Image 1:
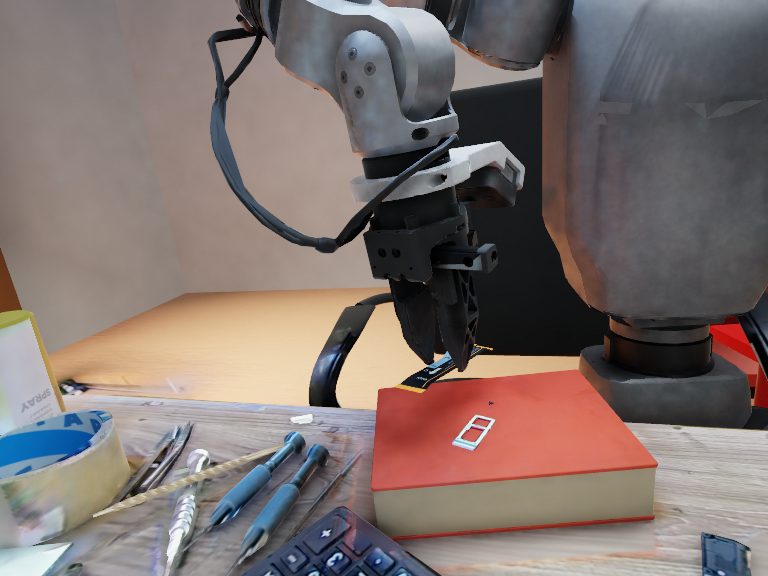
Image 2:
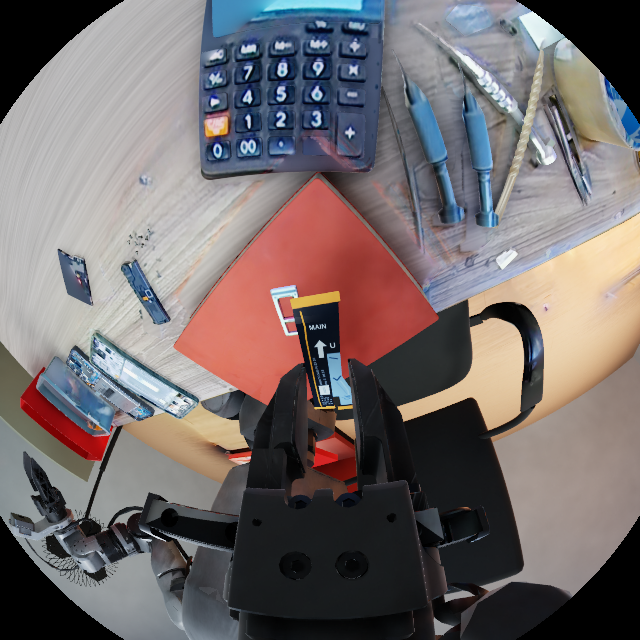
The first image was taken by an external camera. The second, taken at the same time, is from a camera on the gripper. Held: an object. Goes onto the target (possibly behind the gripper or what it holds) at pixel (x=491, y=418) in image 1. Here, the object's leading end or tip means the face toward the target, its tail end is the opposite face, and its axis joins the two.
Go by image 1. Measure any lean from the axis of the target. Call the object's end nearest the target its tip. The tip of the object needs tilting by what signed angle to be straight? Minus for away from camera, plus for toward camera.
-5°
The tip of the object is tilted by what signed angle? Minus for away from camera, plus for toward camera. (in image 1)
+5°
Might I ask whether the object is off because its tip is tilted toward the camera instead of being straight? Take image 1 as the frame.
Yes
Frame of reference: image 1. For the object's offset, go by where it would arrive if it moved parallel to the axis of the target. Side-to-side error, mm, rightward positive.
-25.7 mm
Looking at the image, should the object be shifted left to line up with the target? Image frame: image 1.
No
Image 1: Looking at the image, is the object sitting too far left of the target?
Yes
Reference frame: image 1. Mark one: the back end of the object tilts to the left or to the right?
right
